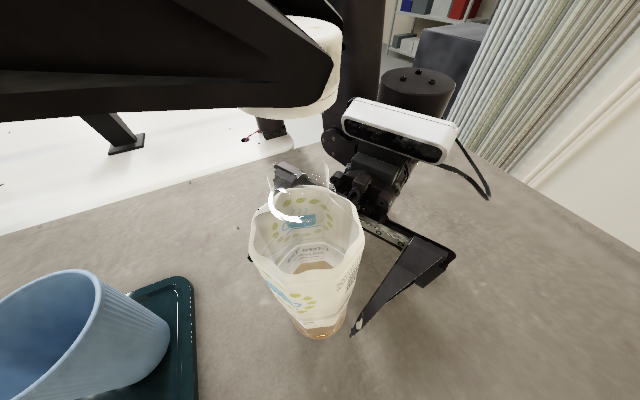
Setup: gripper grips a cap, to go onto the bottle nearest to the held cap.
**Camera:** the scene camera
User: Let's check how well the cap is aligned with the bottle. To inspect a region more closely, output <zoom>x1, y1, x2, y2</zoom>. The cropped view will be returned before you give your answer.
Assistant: <zoom>190, 30, 360, 200</zoom>
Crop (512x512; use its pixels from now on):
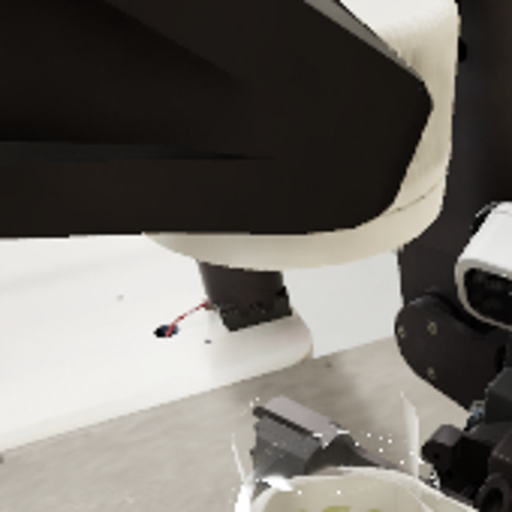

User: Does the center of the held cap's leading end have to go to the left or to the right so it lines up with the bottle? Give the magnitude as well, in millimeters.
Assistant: 0.5 mm right

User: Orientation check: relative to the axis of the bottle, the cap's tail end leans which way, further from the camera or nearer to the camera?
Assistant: nearer

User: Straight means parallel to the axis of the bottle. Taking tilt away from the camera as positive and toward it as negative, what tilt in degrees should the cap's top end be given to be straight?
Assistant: +2°

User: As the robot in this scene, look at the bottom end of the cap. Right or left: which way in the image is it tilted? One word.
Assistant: left

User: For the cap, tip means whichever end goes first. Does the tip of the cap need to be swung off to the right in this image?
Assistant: Yes.

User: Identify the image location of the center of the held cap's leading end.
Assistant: x=288, y=191

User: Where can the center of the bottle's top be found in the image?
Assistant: x=325, y=427

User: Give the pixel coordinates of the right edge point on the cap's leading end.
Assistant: x=439, y=185

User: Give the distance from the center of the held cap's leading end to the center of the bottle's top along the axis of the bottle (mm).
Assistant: 29.3

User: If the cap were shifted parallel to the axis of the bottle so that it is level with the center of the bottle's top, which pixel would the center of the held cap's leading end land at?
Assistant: x=321, y=424
